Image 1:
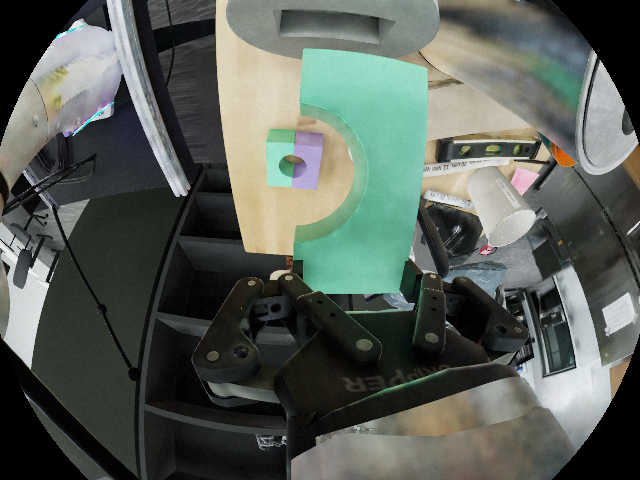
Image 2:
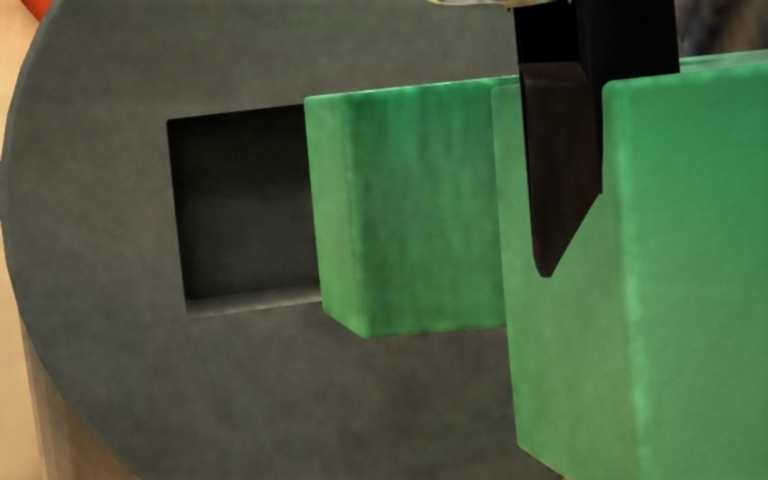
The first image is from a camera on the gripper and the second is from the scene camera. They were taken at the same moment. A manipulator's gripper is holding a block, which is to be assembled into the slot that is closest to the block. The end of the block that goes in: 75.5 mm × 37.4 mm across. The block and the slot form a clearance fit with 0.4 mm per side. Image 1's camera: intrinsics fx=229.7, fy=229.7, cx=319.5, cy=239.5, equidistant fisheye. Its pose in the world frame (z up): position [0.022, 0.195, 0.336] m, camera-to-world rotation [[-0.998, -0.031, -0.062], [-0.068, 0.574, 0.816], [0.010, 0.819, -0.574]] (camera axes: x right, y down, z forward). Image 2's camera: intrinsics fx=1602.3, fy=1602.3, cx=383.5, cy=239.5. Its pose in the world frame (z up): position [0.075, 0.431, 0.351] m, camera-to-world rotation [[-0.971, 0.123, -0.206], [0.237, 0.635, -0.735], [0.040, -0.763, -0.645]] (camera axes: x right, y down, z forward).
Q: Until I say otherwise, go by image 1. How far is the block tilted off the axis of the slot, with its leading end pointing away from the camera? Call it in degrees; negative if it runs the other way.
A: 1

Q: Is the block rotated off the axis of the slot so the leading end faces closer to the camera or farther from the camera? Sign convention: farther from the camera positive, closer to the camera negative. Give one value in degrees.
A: 1

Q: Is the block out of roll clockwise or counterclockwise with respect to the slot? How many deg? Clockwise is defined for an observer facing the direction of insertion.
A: 0°

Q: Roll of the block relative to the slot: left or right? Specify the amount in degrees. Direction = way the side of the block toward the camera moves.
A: 0°
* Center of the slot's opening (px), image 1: (332, 25)
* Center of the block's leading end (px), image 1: (361, 65)
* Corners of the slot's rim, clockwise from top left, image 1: (271, 9), (396, 21), (379, 44), (278, 36)
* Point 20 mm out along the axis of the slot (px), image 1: (331, 48)
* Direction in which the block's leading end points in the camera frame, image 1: [0.05, -0.94, -0.33]
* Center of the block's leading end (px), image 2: (520, 181)
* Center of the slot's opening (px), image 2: (372, 194)
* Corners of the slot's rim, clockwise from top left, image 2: (163, 117), (551, 75), (569, 267), (187, 319)
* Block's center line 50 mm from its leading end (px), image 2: (622, 195)
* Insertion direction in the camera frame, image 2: [-0.22, -0.09, 0.97]
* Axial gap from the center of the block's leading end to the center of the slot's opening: 31.2 mm
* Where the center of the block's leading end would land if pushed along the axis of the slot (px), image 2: (472, 173)
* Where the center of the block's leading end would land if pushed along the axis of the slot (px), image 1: (362, 28)

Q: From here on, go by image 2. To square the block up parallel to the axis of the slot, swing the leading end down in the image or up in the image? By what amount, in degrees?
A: Up, 1°
